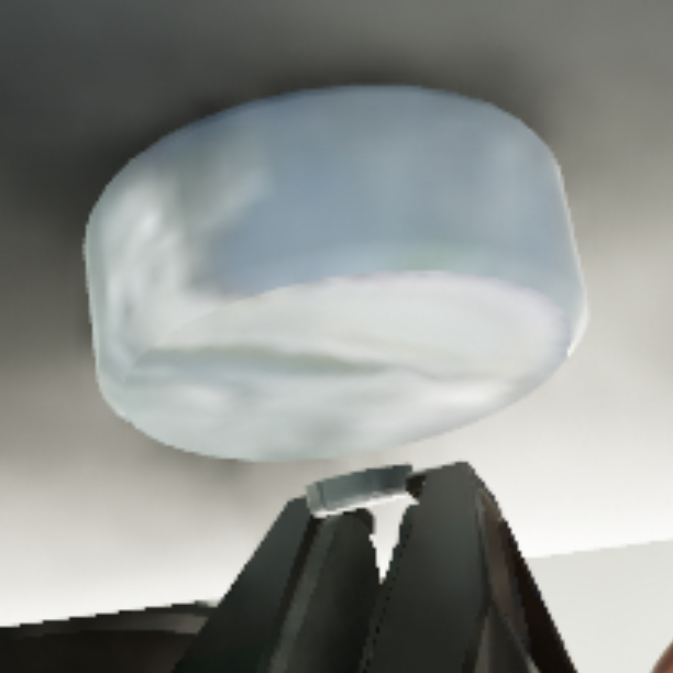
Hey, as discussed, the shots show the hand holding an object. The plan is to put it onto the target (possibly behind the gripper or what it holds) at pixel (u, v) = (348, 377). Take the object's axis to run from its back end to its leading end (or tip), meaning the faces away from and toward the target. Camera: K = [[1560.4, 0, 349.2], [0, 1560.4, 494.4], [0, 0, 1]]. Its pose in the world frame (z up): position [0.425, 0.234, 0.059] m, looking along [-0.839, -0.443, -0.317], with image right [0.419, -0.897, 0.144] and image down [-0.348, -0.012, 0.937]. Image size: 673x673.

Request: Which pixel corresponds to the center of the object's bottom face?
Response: (357, 475)
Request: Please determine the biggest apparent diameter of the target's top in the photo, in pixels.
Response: 483
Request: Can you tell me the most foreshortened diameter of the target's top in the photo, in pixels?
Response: 190
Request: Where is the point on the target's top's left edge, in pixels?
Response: (110, 415)
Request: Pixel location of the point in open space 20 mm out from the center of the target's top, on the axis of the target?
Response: (388, 638)
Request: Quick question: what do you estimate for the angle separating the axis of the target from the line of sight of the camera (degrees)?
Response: 67.3
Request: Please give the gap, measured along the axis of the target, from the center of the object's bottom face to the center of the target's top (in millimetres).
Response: 7.8
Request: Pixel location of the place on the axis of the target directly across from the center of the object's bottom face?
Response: (363, 476)
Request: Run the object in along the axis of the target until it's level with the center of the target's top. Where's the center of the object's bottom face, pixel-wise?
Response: (342, 376)
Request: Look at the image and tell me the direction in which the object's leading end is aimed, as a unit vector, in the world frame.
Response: [0.20, 0.24, -0.95]
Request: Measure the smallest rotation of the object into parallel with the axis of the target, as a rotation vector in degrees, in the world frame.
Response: [-14, 12, 0]
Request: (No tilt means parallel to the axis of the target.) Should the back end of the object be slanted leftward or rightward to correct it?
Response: It should be slanted leftward.
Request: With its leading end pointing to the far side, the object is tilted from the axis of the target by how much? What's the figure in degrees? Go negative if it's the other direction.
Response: -16.8
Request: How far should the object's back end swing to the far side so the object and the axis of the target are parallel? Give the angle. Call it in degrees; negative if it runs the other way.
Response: -16.8
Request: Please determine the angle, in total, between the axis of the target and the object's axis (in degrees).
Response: 18.0
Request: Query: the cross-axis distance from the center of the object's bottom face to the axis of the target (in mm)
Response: 0.6
